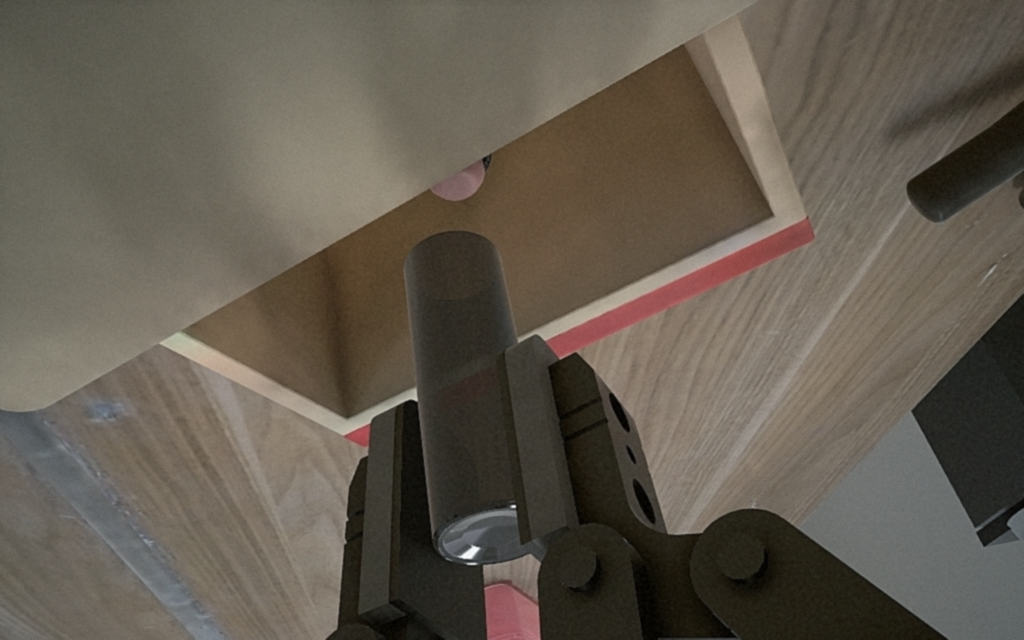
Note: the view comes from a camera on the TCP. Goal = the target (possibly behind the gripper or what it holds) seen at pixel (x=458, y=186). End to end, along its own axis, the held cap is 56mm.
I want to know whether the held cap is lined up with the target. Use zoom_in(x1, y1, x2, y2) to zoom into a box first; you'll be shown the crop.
zoom_in(300, 110, 640, 450)
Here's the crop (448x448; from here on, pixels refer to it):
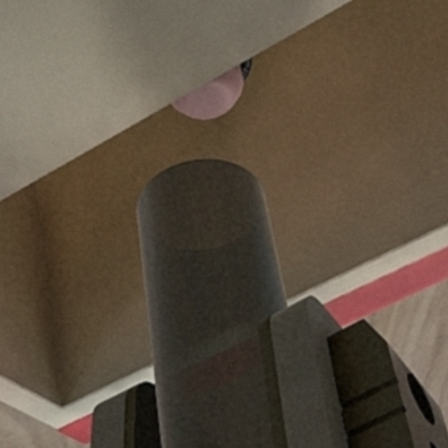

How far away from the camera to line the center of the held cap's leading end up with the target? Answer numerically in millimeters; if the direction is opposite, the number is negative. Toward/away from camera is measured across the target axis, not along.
-7

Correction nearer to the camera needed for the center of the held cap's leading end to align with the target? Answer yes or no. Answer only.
Yes

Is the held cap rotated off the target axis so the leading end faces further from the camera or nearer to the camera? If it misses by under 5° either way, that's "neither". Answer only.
Further

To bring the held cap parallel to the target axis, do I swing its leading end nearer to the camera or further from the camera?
Nearer

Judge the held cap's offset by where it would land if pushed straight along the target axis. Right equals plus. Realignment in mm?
4 mm

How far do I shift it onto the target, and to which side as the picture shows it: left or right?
4 mm to the right

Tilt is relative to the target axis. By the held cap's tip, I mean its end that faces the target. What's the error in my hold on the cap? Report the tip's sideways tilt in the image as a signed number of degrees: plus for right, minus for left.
2°

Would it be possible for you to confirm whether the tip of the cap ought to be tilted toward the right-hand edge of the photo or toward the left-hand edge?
It ought to be tilted toward the left-hand edge.

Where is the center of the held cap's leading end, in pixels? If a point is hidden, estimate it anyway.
(201, 207)

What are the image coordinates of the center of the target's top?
(208, 101)

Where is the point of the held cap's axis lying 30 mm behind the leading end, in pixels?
(227, 372)

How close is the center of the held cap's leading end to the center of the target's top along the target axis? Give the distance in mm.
14 mm

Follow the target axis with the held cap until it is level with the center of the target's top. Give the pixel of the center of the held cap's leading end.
(186, 137)
